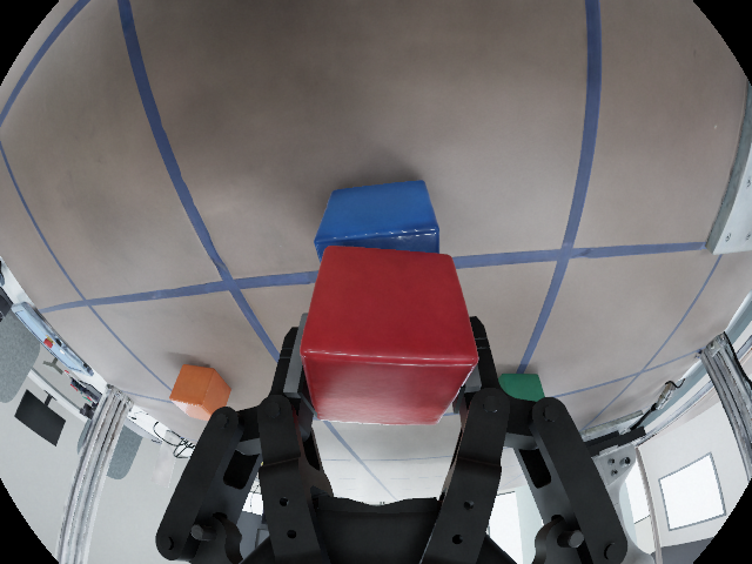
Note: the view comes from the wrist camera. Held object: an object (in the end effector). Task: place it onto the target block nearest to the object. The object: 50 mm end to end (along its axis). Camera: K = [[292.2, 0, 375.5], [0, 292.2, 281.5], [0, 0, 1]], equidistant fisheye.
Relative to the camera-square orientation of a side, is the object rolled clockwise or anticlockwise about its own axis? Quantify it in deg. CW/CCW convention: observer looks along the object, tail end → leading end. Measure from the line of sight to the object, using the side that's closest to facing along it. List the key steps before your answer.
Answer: Across its leading end, its midline runs from [327, 289] to [438, 296]
Square to the camera, that would run from [328, 293] to [439, 293]
So it's rolled about 5° clockwise
Answer: clockwise, 5°
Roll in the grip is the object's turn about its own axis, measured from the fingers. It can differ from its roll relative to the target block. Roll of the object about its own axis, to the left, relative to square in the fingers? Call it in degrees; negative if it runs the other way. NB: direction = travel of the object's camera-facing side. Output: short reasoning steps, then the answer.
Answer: Across its leading end, its midline runs from [327, 289] to [438, 296]
Square in the fingers, that would run from [329, 297] to [440, 288]
So it's rolled about 11° to the right
Answer: -11
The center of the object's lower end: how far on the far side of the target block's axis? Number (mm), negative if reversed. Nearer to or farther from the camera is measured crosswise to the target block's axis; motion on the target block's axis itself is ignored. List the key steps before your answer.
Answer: Leading end at [383, 293], target block at [382, 282]
Gap along the axis ≈ 2.2 mm
Pushed straight on, it lands at [384, 289]
Its miss has a component of 7.0 px further from the camera
Scale that way ≈ 1.71 px/mm
Offset = 7.0 / 1.71 = 4.1 mm
Answer: 4.1
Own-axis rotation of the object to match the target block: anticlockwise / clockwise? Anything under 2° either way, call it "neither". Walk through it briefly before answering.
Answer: Across its leading end, its midline runs from [327, 289] to [438, 296]
Matched to the target block, that would run from [329, 297] to [440, 288]
So it's rolled about 12° clockwise
Answer: anticlockwise
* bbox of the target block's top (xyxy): [312, 228, 439, 323]
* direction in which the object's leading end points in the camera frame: [0.02, -0.66, 0.75]
